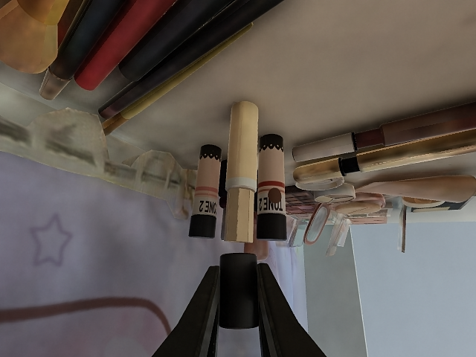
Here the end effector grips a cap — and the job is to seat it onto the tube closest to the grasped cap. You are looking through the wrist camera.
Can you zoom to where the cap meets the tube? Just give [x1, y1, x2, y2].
[180, 210, 320, 350]
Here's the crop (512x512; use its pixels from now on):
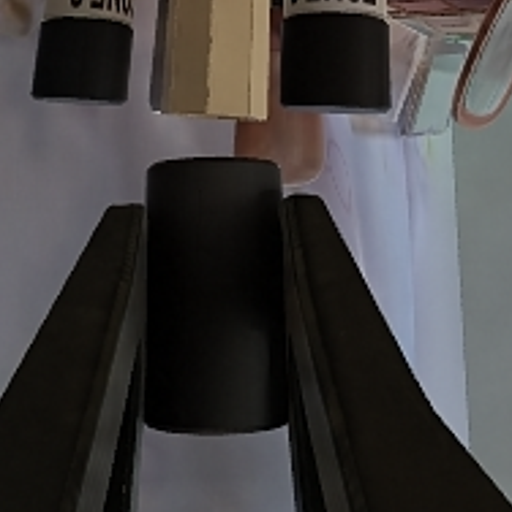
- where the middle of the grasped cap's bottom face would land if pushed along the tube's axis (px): (215, 119)
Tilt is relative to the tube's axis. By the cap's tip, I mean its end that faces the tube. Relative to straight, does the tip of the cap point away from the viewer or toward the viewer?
away
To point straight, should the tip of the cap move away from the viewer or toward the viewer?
toward
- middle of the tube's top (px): (213, 117)
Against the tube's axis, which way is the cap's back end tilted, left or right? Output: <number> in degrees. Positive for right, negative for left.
4
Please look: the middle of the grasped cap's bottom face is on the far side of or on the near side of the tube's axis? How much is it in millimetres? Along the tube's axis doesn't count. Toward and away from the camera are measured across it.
Can't tell exactly from this view: probably between 7.0 mm to the near side and 24.0 mm to the far side. A closer look or another angle would help.
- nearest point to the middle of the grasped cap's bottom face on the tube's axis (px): (211, 165)
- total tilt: 8°
